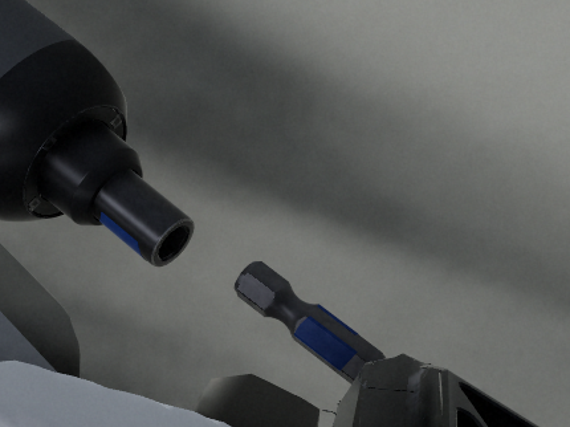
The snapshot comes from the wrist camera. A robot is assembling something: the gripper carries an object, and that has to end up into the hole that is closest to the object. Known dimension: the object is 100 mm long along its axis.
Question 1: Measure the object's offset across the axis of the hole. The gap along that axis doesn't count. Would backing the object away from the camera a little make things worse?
No
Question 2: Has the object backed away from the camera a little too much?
No
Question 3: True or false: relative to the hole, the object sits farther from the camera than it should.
False
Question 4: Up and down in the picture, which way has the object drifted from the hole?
Up
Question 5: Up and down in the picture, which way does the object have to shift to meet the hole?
Down
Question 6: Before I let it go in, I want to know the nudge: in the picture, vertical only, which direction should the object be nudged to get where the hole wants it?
Down
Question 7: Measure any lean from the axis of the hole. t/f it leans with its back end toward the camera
false
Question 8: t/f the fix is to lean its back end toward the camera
true
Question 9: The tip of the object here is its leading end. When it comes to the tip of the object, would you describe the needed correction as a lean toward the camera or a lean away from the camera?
Away
